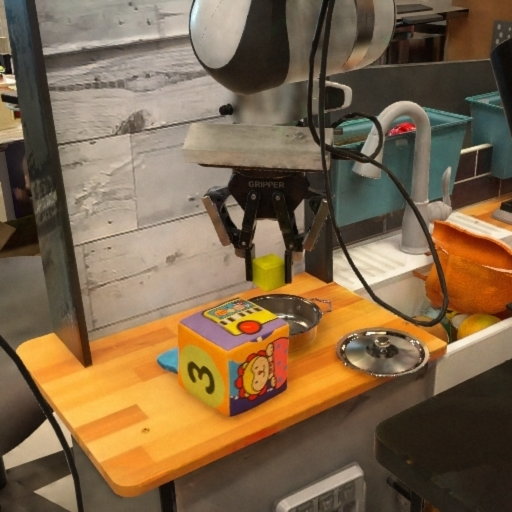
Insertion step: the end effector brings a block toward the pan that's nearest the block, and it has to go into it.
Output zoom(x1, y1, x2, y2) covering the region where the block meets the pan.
zoom(180, 220, 350, 390)
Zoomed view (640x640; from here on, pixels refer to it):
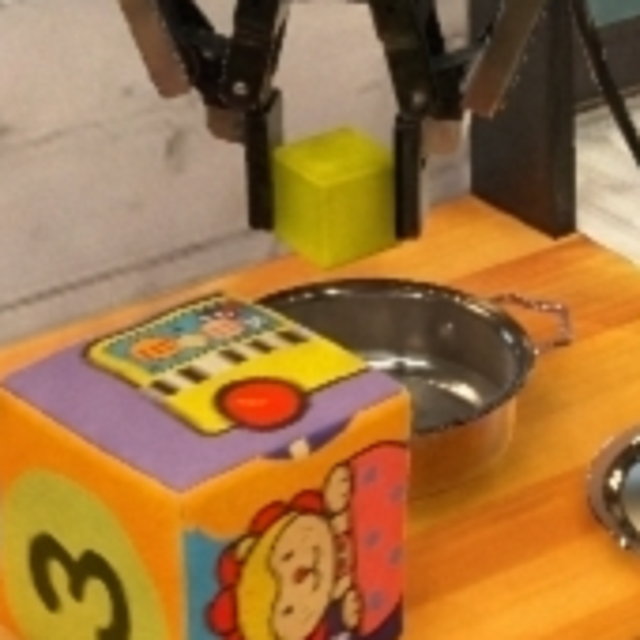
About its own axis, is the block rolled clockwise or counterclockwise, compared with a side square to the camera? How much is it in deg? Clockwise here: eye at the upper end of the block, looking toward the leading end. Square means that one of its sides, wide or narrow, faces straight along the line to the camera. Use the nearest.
33 degrees counterclockwise
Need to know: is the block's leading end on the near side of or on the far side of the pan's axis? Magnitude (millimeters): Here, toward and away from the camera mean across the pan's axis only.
Hard to tell from this view: somewhere between 14 mm to the near side and 3 mm to the near side. I'd look again from closer, or from another side.
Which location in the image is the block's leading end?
(338, 242)
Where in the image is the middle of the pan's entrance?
(366, 353)
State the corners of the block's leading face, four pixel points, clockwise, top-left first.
(270, 237), (351, 211), (407, 246), (325, 274)
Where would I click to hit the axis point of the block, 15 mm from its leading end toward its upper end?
(337, 196)
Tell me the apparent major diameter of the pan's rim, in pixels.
322
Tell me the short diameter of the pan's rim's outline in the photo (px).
154
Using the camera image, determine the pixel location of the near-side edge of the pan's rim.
(368, 434)
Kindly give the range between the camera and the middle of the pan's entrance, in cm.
82.4 cm
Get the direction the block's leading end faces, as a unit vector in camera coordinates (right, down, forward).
[0.03, 0.91, 0.42]
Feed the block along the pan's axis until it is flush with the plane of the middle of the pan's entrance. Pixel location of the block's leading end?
(341, 361)
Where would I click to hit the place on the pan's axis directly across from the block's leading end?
(363, 234)
